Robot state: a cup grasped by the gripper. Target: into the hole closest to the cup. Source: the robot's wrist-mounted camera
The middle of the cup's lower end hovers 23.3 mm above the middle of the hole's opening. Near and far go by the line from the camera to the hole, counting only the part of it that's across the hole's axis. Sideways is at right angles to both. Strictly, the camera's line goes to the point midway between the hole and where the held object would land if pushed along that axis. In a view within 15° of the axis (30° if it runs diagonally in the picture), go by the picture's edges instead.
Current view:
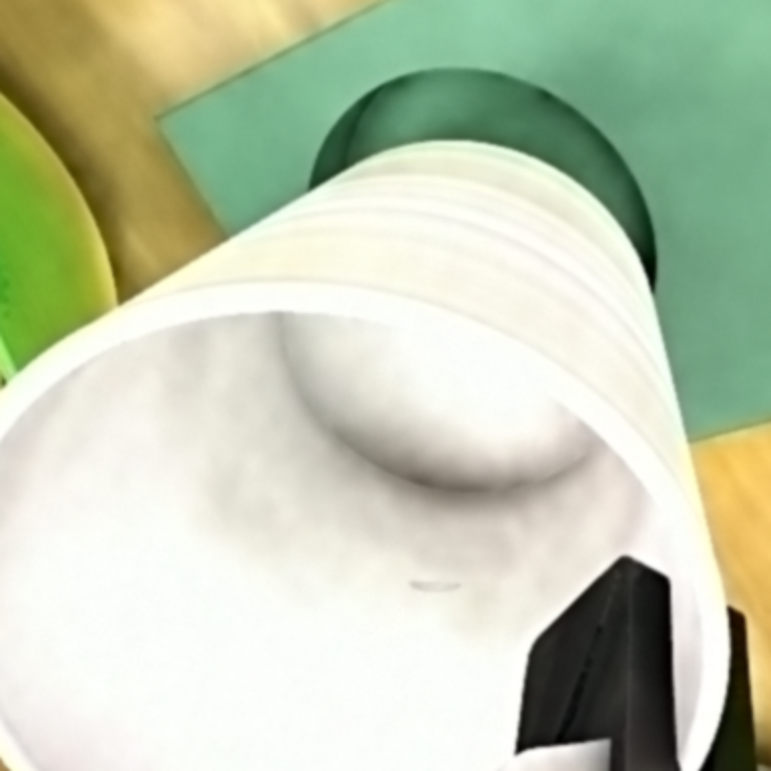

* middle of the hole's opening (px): (476, 252)
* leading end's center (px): (463, 331)
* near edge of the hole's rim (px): (578, 110)
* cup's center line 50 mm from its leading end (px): (405, 483)
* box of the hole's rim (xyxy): [307, 68, 655, 407]
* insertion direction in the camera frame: [0.22, -0.49, 0.85]
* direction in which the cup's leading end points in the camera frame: [0.03, -0.39, 0.92]
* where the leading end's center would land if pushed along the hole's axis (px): (503, 273)
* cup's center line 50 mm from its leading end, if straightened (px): (336, 516)

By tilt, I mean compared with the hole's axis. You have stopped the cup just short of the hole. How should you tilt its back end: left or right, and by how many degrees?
Left, 4.9°

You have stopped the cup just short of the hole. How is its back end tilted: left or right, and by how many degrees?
Right, 4.9°

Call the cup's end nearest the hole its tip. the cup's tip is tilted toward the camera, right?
no
